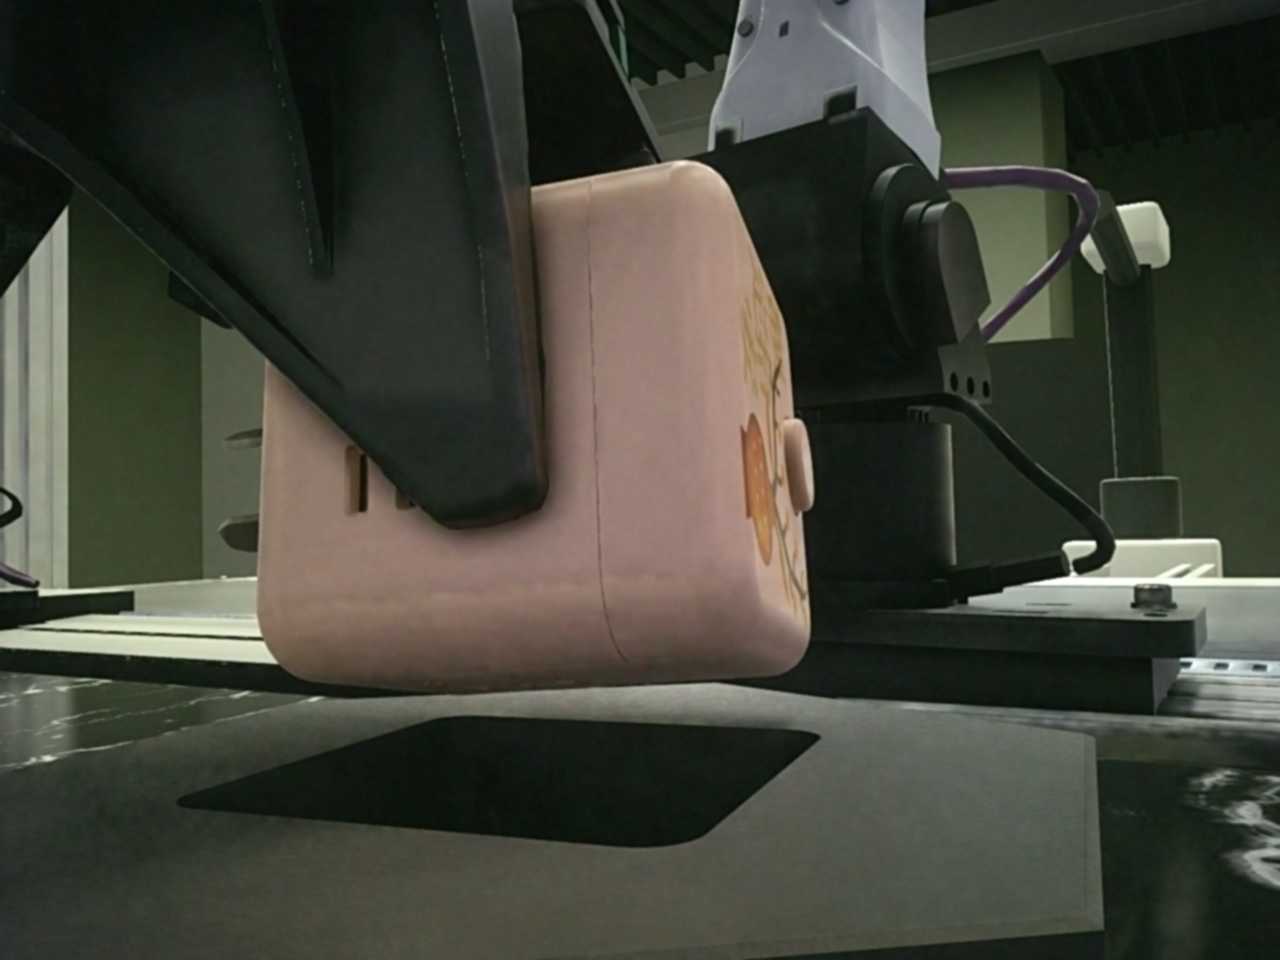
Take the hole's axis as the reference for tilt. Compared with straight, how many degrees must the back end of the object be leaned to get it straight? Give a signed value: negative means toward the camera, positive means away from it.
-11°

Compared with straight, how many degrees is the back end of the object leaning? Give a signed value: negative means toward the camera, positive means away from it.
+11°

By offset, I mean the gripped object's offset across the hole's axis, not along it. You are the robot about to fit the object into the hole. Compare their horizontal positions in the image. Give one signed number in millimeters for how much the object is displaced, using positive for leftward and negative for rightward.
-4 mm

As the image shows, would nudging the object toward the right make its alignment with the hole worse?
Yes

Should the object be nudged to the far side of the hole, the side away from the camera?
No

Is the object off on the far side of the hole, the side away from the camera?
Yes

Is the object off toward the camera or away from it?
away
